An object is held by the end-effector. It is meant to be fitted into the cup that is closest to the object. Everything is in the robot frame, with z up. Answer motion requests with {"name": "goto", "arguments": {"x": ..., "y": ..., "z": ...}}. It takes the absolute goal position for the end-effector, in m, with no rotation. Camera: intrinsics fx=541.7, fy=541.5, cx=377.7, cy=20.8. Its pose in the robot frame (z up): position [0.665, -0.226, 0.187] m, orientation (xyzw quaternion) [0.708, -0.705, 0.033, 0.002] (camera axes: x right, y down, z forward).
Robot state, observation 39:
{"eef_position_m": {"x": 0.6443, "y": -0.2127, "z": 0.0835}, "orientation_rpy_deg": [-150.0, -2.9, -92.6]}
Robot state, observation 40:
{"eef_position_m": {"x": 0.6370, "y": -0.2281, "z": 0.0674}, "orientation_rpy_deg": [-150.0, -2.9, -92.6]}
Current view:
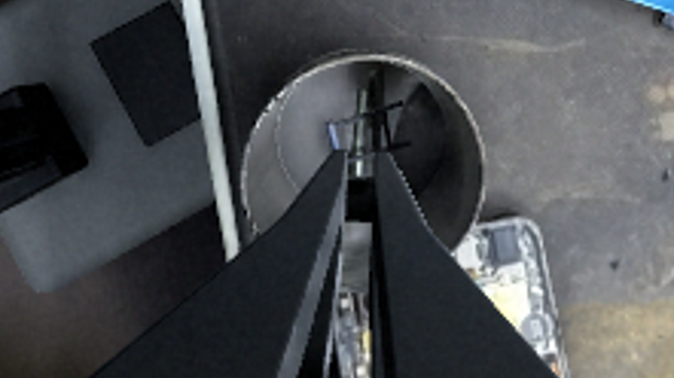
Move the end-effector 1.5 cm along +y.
{"name": "goto", "arguments": {"x": 0.6370, "y": -0.2131, "z": 0.0674}}
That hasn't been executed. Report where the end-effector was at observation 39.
{"x": 0.6443, "y": -0.2127, "z": 0.0835}
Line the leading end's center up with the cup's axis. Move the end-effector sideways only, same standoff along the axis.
{"name": "goto", "arguments": {"x": 0.6403, "y": -0.2293, "z": 0.0674}}
